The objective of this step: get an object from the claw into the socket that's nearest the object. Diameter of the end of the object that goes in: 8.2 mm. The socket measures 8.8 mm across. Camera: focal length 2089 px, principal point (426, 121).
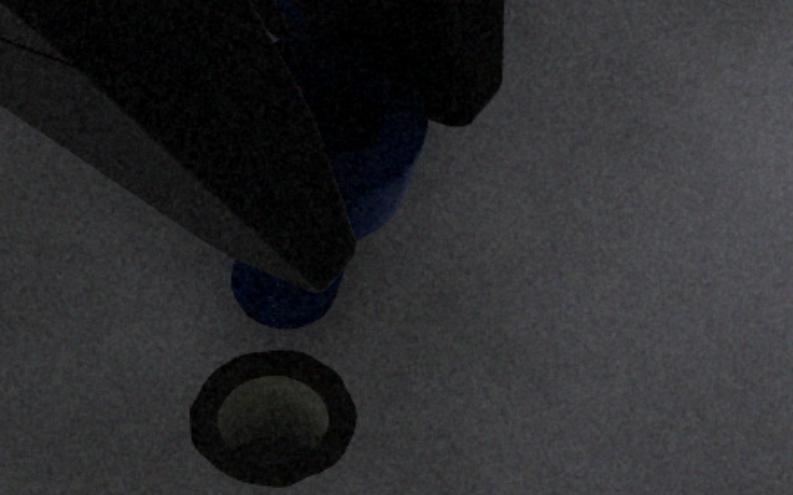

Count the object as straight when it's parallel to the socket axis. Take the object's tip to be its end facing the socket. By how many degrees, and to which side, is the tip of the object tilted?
6° to the left
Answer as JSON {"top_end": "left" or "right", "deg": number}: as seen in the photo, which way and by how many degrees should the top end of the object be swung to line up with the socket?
{"top_end": "left", "deg": 6}
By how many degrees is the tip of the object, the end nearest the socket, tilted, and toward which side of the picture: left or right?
6° to the left
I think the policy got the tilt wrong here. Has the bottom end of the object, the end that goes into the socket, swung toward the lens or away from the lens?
away
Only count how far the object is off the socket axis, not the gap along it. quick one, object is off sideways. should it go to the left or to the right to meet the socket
to the left
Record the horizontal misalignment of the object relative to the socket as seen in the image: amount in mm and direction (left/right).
1 mm right
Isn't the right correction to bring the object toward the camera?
Yes
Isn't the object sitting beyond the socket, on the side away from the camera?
Yes
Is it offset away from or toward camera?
Away
